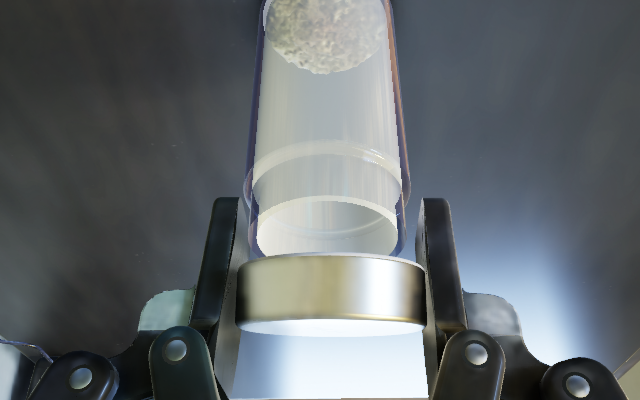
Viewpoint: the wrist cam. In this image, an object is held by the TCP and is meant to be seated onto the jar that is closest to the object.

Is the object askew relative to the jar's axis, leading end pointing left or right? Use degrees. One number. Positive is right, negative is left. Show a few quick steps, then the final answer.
Leading end at (330, 271)
10 mm back along its center line: (330, 313)
If it were straight, that would be at (331, 309)
The difference has a component of 0.4 px left
At about 4.27 px/mm, that's 0.4 / 4.27 = 0.1 mm
Its tail end leans asin(0.1 / 10) = 1° that way, so its leading end points right
Final answer: 1
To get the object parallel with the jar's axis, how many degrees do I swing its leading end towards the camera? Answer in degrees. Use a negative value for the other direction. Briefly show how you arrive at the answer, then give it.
If it were straight, the object would be seen about 62° from end-on
It's seen about 79° from end-on
Its tail end leans 79 - 62 = 17° farther from the camera, so its leading end points closer to the camera
Final answer: -17
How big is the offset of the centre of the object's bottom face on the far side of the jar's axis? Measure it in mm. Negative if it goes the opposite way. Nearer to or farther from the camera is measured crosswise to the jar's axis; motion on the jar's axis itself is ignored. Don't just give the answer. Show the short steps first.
Leading end at (330, 271), jar at (327, 201)
Gap along the axis ≈ 20.8 mm
Pushed straight on, it lands at (330, 200)
Its miss has a component of 0.7 px closer to the camera
Scale that way ≈ 2.18 px/mm
Offset = 0.7 / 2.18 = 0.3 mm
Final answer: -0.3
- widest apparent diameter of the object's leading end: 187 px
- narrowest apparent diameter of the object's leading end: 35 px
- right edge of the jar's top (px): (408, 200)
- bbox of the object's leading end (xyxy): [237, 251, 424, 286]
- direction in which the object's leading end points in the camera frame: [0.01, -0.95, 0.30]
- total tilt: 17 degrees
